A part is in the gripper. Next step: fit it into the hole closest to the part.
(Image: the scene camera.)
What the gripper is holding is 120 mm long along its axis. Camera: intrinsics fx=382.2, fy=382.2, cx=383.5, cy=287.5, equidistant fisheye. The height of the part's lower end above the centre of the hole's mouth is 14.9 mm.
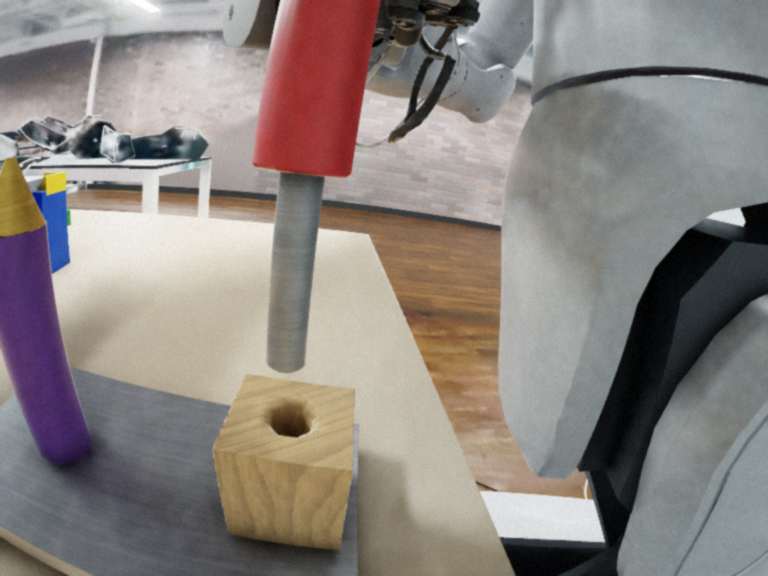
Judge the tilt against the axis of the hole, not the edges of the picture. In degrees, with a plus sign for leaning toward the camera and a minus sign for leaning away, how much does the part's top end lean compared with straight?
-3°
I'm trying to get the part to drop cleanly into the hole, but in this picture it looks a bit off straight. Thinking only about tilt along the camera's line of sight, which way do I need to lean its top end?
Toward the camera
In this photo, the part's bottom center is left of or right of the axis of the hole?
Left
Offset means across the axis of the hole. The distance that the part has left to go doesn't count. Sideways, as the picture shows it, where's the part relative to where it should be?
Too far left
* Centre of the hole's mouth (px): (291, 416)
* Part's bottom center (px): (285, 364)
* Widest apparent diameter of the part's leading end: 39 px
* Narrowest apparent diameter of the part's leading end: 20 px
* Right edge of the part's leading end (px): (304, 365)
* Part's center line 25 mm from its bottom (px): (293, 250)
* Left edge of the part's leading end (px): (266, 362)
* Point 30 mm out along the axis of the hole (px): (297, 300)
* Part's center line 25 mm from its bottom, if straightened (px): (292, 252)
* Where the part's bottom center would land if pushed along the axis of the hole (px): (283, 416)
